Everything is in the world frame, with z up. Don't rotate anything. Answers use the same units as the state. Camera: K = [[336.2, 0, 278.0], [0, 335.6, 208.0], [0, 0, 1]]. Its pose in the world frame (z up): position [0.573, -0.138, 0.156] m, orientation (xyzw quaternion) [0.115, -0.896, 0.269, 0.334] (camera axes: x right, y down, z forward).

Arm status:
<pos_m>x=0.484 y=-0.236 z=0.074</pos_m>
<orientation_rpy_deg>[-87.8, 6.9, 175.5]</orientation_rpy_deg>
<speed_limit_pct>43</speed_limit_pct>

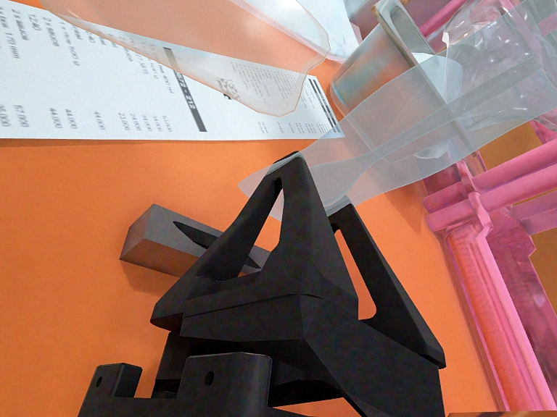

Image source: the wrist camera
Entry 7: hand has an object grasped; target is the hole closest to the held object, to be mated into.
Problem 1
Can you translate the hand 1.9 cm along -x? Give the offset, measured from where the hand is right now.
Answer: x=-0.019 y=0.000 z=0.000
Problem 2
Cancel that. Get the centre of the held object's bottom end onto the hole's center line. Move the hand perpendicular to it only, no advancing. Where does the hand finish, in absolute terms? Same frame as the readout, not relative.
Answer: x=0.497 y=-0.222 z=0.074
